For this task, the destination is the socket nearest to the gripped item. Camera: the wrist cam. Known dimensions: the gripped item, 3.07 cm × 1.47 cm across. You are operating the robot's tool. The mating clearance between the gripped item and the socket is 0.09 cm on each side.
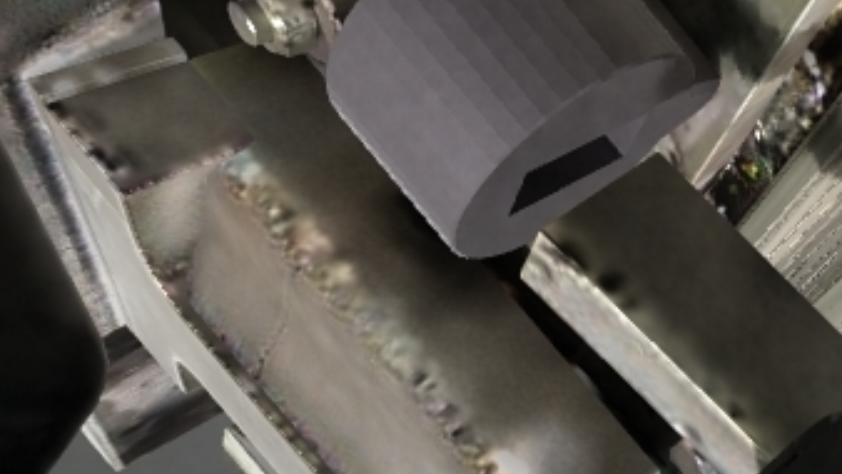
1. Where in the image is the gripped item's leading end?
(590, 211)
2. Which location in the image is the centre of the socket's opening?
(579, 163)
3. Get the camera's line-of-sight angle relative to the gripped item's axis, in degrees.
76
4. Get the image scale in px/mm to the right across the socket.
4.9
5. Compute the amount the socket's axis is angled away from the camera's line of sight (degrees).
73
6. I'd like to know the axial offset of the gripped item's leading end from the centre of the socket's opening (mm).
15.2
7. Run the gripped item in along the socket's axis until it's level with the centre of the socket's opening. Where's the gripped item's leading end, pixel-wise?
(534, 144)
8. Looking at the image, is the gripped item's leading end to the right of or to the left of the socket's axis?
left
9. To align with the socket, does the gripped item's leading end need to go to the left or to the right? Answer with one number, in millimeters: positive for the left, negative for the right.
-4.2
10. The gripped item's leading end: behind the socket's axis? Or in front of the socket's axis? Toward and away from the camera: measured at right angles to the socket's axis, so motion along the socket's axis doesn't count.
in front
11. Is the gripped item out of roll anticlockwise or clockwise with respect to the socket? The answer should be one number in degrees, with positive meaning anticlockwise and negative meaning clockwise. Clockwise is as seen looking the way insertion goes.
-2
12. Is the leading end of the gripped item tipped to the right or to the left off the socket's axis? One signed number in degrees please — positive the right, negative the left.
-6
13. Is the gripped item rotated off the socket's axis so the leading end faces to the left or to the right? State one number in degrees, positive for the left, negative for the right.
6
